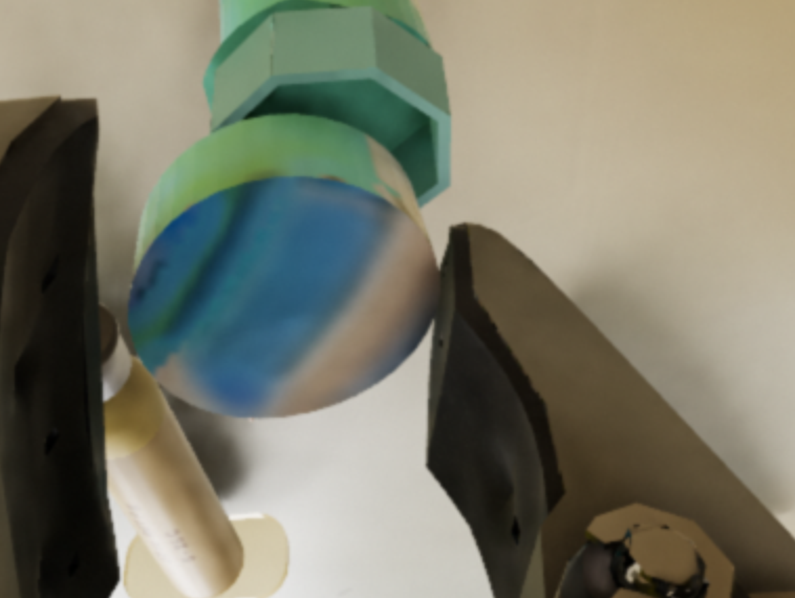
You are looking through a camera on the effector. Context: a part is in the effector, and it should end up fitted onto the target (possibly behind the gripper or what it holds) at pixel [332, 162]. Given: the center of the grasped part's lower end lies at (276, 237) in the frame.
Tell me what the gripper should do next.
Tilt the part's back end 16° farther from the camera, pivoting on its leading end. Shift the part 6 mm right and 6 mm closer to the camera. Then slide it straight on.

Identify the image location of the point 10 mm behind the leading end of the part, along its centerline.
(276, 292)

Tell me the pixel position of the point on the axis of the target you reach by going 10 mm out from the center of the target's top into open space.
(335, 230)

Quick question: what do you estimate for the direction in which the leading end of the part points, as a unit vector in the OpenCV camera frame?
[-0.01, -0.52, 0.86]

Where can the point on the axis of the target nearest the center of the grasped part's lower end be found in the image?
(334, 202)
